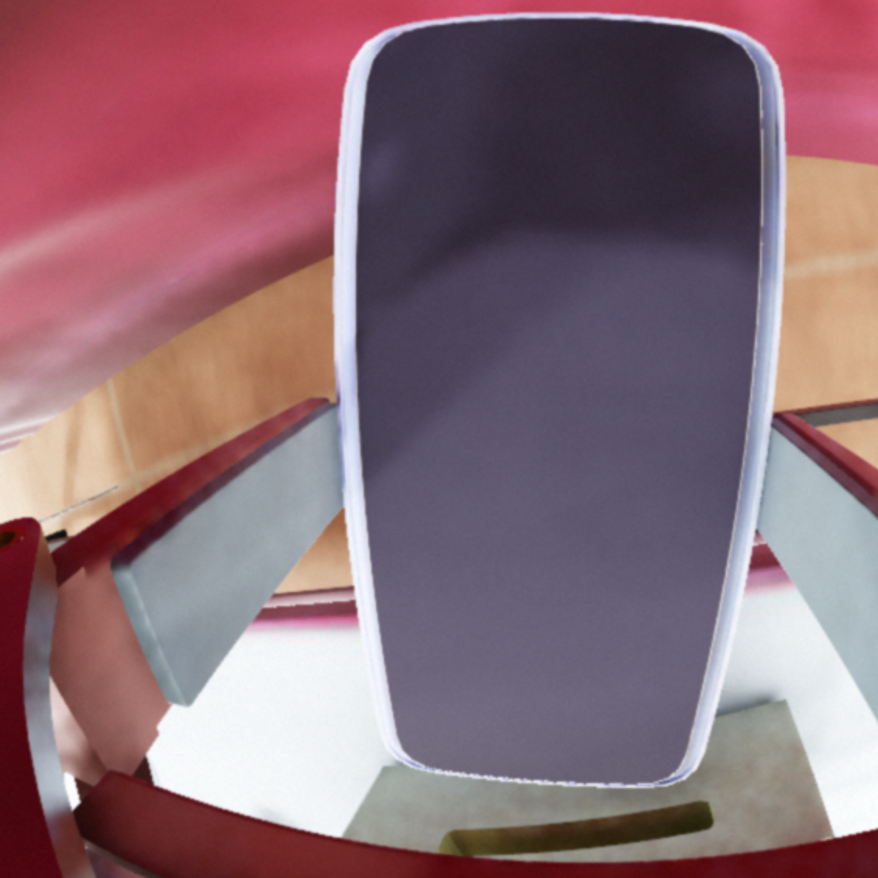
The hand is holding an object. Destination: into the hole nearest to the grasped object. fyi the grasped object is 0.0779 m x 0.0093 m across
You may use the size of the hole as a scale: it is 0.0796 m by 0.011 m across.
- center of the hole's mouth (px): (567, 835)
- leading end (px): (539, 774)
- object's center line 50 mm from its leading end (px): (544, 606)
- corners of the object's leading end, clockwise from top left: (415, 748), (668, 766), (672, 790), (407, 771)
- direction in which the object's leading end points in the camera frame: [-0.03, 0.95, 0.31]
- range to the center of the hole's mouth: 15.7 cm
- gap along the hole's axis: 25.4 mm
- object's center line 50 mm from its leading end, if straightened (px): (462, 604)
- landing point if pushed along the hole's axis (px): (569, 835)
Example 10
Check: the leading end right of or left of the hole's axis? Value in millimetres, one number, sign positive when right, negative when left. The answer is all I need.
0.6
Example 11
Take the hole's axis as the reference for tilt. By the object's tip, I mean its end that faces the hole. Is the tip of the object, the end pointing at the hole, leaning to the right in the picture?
No
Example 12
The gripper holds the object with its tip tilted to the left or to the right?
The tip is tilted to the left.
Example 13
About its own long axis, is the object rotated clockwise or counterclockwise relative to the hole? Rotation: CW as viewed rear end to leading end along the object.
counterclockwise
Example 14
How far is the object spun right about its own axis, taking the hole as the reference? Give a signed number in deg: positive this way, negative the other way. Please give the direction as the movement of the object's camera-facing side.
4
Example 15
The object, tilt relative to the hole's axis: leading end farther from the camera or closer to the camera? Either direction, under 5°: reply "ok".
farther
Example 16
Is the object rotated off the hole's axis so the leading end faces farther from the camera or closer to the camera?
farther
